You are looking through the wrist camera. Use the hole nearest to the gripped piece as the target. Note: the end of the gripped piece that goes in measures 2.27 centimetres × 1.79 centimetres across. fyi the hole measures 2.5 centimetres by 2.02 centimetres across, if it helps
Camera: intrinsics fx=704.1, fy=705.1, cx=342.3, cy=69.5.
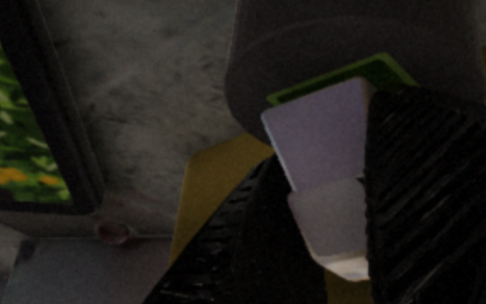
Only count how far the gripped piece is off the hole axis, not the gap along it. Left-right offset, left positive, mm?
4.2 mm
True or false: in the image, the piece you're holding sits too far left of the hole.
True
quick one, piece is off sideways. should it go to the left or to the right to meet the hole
to the right
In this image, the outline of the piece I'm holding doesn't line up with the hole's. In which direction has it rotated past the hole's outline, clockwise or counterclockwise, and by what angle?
Clockwise, 6°.
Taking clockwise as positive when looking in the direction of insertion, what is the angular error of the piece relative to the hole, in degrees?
6°
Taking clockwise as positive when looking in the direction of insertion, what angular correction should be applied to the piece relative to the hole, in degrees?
-6°
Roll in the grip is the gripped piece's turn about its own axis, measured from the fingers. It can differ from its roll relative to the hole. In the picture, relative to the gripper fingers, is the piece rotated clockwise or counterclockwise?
It's rotated clockwise.
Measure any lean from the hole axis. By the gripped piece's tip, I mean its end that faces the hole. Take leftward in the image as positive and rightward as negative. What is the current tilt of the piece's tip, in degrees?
7°
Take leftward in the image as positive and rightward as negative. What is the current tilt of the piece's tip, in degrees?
7°
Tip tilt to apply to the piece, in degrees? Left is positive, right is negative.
-7°
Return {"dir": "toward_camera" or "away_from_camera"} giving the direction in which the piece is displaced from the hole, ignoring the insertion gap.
{"dir": "toward_camera"}
